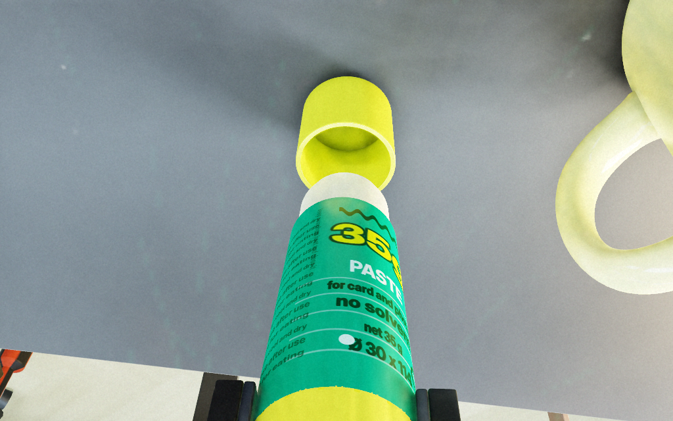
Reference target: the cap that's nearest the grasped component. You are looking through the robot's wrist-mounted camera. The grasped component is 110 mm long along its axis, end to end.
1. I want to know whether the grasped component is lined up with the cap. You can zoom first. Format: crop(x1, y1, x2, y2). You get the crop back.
crop(170, 1, 590, 421)
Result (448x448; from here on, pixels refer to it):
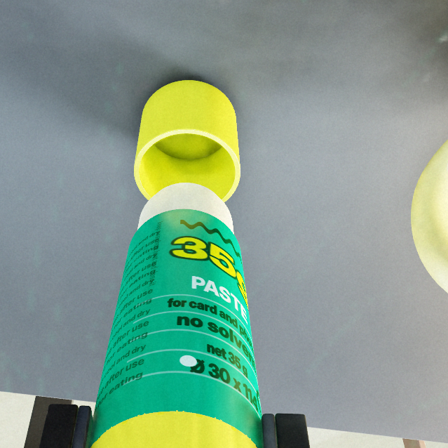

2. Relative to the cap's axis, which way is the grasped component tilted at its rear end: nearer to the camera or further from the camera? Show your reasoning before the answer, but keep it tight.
Leading end at (185, 220)
50 mm back along its center line: (181, 319)
If it were straight, that would be at (181, 362)
The difference has a component of 36.0 px nearer to the camera
At about 2.72 px/mm, that's 36.0 / 2.72 = 13.2 mm
Its rear end leans asin(13.2 / 50) = 15° that way, so its leading end points further from the camera
Answer: nearer

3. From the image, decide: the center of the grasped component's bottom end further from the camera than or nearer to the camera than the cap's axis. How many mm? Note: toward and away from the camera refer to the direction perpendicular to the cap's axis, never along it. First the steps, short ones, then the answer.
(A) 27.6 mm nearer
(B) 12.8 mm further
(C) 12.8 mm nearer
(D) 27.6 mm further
Leading end at (185, 220), cap at (187, 174)
Gap along the axis ≈ 5.7 mm
Pushed straight in, it lands at (186, 208)
Its miss has a component of 34.1 px further from the camera
Scale that way ≈ 2.66 px/mm
Offset = 34.1 / 2.66 = 12.8 mm
Answer: B
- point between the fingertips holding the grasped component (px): (177, 443)
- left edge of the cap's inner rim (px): (138, 172)
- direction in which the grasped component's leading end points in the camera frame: [0.03, -0.44, 0.90]
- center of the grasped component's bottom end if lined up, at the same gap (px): (186, 186)
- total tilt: 15°
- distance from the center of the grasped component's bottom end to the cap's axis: 12.8 mm
